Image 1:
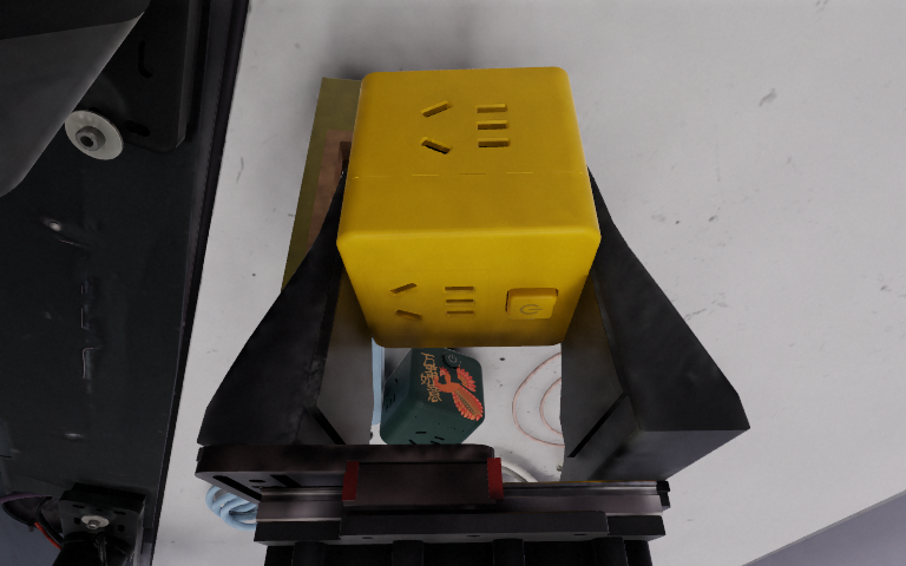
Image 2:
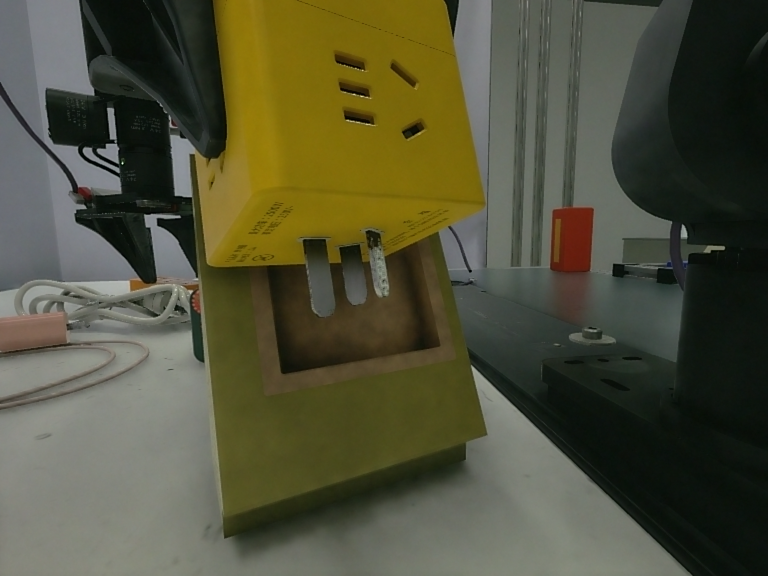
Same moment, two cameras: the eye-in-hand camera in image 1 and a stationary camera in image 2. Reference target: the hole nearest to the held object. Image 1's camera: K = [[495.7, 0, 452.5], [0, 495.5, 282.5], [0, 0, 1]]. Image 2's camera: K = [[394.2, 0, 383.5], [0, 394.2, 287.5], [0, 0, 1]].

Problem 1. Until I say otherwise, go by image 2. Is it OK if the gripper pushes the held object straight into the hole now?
Not yet. Tilt the held object's back end 9° left and 4° up in the image, pivoting on its leading end. Shift the held object 28.4 mm right and 27.8 mm down in the image. Then push it straight in.
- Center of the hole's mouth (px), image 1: (410, 207)
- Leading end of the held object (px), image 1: (467, 272)
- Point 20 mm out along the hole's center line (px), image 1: (411, 175)
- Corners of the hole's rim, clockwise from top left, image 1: (340, 141), (487, 153), (489, 280), (319, 270)
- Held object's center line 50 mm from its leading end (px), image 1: (466, 168)
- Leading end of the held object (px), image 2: (288, 182)
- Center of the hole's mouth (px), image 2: (353, 278)
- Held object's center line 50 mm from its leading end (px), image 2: (358, 98)
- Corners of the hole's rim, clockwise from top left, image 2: (258, 204), (409, 206), (441, 346), (281, 374)
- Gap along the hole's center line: 10.9 mm
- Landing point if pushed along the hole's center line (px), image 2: (283, 197)
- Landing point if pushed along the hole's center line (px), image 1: (464, 285)
